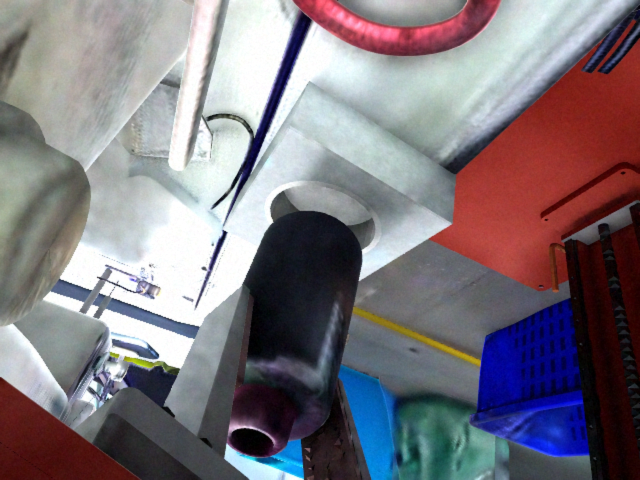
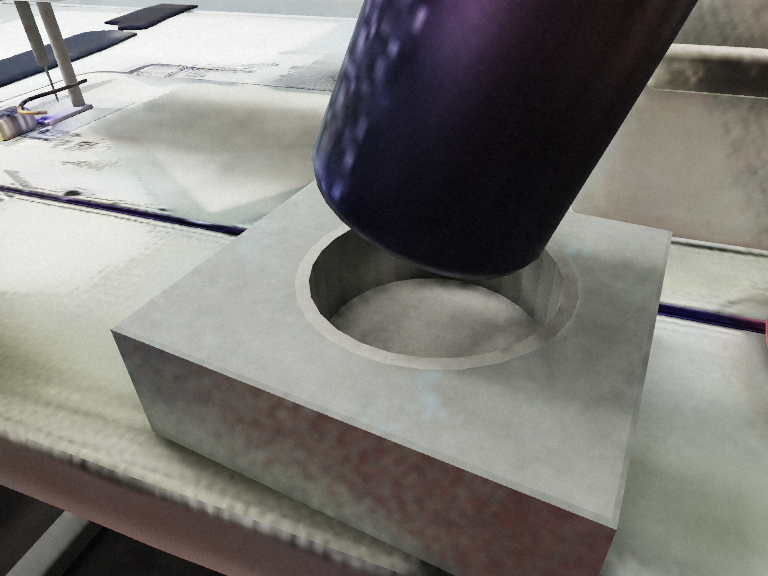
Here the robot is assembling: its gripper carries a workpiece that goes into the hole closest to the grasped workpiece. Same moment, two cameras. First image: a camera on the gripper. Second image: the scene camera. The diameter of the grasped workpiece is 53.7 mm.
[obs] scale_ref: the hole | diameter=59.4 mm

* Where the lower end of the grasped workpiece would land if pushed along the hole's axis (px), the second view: x=423, y=270
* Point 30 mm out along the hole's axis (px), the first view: x=307, y=268

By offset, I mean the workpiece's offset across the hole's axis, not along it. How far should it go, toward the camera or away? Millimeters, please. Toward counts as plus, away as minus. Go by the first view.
+2.5 mm

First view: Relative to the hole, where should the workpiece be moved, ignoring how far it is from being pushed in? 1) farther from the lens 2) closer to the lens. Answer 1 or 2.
2

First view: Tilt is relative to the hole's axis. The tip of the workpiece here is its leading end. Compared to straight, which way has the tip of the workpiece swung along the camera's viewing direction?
Away from the camera

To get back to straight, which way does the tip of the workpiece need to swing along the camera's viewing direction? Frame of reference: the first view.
Toward the camera
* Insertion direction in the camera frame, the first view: [0.24, -0.79, 0.56]

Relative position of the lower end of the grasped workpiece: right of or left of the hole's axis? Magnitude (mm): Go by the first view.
0.3 mm left
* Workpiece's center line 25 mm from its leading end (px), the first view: x=303, y=280
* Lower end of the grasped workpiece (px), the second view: x=425, y=202
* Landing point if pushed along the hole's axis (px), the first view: x=320, y=225
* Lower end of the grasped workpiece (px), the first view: x=312, y=251
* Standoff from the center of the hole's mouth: 17.9 mm

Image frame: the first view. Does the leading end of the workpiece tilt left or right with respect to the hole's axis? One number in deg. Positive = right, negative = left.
0
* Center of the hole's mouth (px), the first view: x=321, y=223
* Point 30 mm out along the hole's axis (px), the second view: x=437, y=151
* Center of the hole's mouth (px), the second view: x=434, y=271

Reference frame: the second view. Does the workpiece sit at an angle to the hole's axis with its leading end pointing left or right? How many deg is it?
22° left

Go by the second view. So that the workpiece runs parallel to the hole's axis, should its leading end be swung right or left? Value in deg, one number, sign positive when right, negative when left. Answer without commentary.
22
